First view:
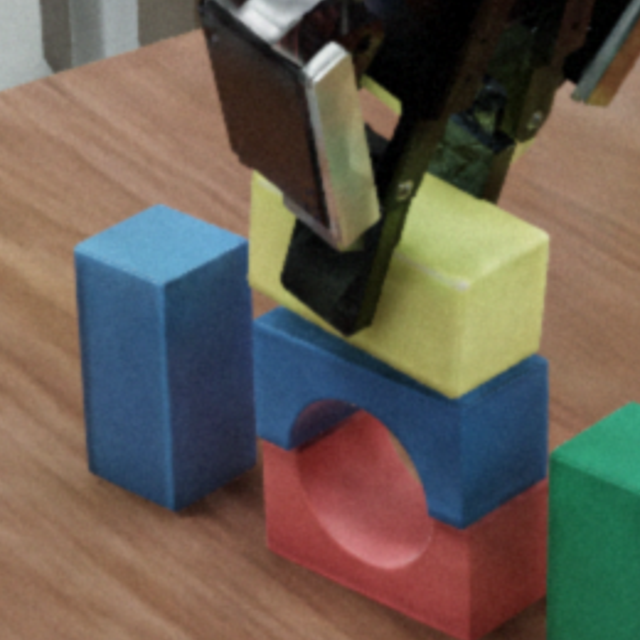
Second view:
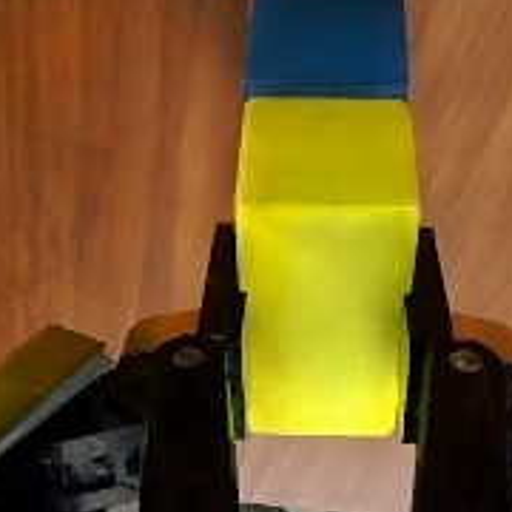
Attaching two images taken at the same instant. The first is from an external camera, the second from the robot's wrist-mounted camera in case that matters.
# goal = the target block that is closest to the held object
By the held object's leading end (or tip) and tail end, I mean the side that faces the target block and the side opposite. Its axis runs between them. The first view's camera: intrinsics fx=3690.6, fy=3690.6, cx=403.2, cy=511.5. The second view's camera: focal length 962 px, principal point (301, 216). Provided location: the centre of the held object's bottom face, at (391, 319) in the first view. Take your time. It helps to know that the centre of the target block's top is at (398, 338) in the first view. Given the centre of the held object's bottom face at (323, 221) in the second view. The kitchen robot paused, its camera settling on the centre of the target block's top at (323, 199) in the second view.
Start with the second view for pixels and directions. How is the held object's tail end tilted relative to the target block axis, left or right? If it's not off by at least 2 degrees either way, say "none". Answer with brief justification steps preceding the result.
Leading end at (323, 221)
20 mm back along its center line: (323, 296)
If it were straight, that would be at (322, 304)
The difference has a component of 0.3 px right
At about 5.54 px/mm, that's 0.3 / 5.54 = 0.1 mm
Its tail end leans asin(0.1 / 20) = 0° that way
Final answer: none
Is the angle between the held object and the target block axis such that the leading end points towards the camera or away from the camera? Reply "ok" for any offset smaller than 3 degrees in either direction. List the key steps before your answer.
If it were straight, the held object would be seen about 49° from end-on
It's seen about 43° from end-on
Its tail end leans 49 - 43 = 6° towards the camera, so its leading end points away from the camera
Final answer: Away
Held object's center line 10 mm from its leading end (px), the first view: (394, 279)
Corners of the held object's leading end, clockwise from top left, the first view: (243, 287), (334, 239), (542, 351), (453, 403)
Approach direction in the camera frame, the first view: [0.01, 0.85, 0.53]
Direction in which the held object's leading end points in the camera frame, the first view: [-0.06, 0.81, 0.59]
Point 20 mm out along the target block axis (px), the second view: (322, 280)
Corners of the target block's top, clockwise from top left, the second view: (240, 80), (411, 82), (388, 293), (254, 290)
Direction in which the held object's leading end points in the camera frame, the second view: [0.02, -0.68, 0.73]
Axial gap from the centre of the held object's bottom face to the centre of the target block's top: 4.1 mm
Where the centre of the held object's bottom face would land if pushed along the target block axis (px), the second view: (324, 205)
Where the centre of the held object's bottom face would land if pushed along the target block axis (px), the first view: (392, 336)
